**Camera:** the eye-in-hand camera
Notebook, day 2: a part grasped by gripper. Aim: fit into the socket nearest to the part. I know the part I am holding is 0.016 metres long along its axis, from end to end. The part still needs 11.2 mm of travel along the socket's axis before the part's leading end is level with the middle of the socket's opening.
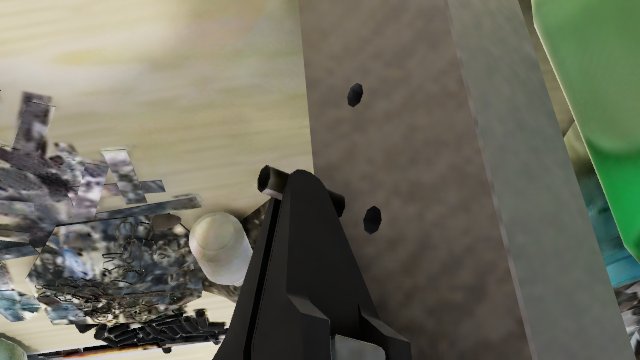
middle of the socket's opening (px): (372, 220)
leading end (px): (338, 206)
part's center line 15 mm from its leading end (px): (270, 181)
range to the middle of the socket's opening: 14.3 cm
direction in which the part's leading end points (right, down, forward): [0.80, 0.32, 0.51]
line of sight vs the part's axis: 57°
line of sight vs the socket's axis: 49°
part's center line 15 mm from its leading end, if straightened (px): (274, 181)
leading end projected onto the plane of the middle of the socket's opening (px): (380, 223)
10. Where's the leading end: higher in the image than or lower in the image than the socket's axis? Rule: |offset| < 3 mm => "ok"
ok
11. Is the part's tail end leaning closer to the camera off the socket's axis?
no
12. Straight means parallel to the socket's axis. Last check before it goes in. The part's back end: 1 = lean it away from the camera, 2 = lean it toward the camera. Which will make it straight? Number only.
2
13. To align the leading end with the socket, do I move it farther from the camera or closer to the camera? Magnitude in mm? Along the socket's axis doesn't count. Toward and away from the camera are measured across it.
farther, 3 mm
